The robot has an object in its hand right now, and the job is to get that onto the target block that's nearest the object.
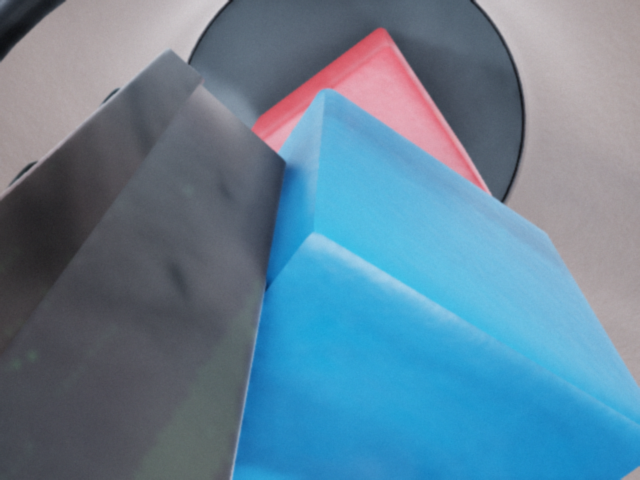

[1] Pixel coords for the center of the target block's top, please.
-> [363, 185]

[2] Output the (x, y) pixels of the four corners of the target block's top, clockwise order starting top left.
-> [225, 163], [390, 41], [499, 206], [340, 304]

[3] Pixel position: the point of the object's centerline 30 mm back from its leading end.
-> [368, 435]

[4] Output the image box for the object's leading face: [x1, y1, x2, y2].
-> [183, 79, 550, 397]

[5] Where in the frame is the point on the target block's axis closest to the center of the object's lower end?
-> [365, 259]

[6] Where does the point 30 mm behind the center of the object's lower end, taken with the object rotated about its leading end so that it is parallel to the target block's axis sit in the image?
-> [361, 410]

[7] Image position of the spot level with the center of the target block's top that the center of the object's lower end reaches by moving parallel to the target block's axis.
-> [359, 186]

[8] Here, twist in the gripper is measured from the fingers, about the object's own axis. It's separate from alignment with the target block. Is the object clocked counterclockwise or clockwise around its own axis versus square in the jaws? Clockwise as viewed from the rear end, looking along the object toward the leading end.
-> Counterclockwise

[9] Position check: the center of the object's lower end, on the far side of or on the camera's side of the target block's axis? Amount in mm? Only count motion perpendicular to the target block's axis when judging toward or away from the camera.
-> Far side, 0.3 mm

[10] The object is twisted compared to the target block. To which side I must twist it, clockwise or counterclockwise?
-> Clockwise

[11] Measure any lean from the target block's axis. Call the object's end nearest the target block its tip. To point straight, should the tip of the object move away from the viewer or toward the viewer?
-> away

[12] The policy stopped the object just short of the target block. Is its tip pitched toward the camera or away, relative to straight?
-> Its tip is pitched toward the camera.

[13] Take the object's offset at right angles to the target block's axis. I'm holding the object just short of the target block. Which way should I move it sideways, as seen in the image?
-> Right.

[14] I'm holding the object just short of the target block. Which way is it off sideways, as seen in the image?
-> Left.
